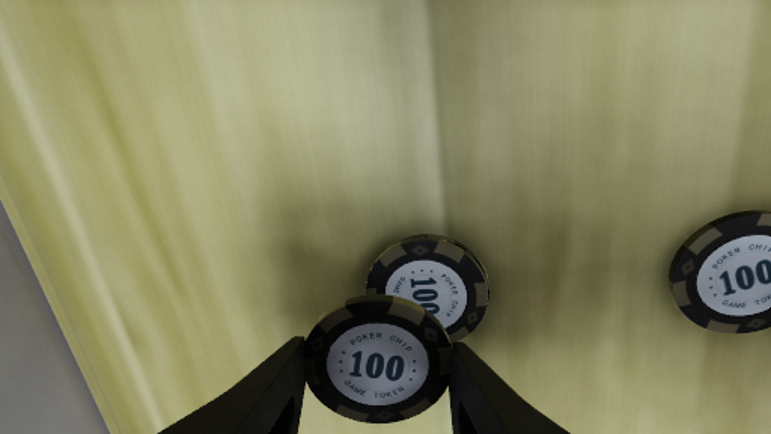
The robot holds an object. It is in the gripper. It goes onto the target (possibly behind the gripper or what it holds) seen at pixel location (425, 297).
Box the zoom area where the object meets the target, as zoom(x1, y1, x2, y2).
zoom(210, 94, 550, 434)
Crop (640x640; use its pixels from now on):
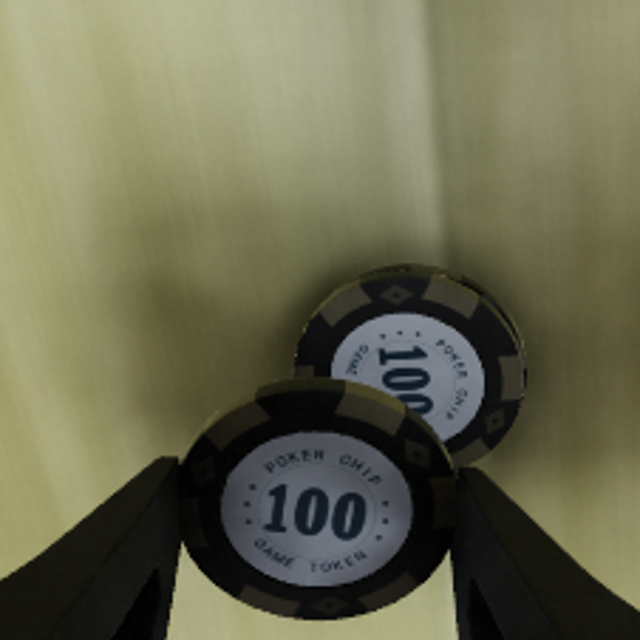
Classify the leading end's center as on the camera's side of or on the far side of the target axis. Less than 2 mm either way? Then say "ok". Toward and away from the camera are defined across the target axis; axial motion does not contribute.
Far side
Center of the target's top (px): x=406, y=383
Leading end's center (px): x=317, y=497
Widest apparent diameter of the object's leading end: 279 px
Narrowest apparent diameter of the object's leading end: 226 px
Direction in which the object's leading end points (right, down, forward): [0.01, -0.35, 0.94]
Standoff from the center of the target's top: 28.4 mm
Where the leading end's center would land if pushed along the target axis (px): x=341, y=391
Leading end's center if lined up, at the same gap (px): x=397, y=489
